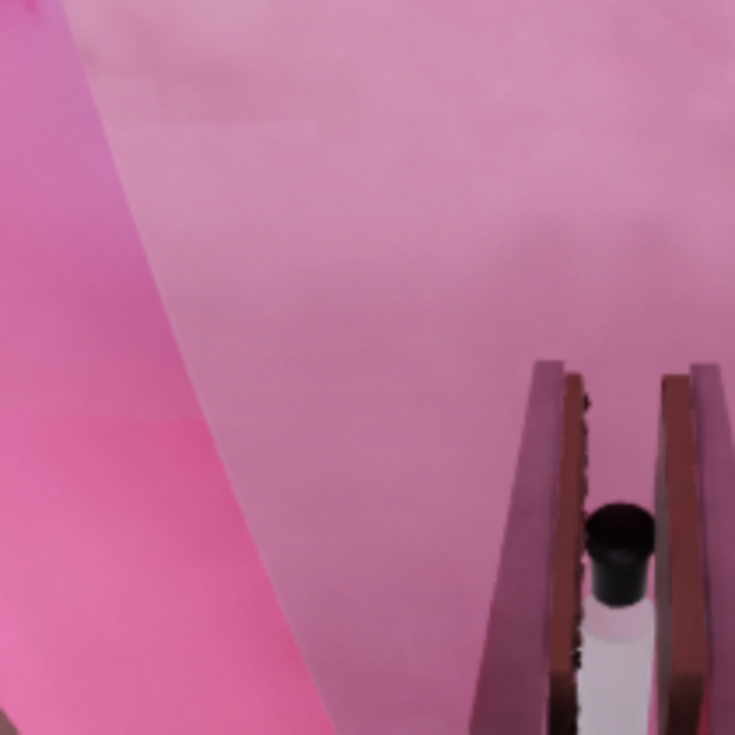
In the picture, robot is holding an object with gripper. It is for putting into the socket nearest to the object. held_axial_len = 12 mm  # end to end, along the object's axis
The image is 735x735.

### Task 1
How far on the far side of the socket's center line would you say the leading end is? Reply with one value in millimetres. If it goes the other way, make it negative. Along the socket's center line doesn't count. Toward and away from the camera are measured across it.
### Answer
2.5

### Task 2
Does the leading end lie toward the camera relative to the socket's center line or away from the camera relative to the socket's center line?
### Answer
Away

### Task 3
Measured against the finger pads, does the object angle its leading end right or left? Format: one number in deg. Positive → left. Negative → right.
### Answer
-1

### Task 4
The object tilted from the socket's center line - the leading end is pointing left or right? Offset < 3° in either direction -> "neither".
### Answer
neither

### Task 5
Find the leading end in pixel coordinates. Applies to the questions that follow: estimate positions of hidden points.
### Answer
(618, 586)

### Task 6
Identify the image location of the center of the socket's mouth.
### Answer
(617, 615)

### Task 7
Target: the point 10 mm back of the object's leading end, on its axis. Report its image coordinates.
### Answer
(620, 534)

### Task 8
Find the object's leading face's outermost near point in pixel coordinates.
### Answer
(618, 608)

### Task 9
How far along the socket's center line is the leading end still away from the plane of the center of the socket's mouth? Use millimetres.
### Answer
2.7 mm

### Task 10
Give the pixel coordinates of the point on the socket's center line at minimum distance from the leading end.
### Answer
(617, 601)

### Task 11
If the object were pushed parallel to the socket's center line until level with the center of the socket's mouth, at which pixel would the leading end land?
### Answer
(618, 600)
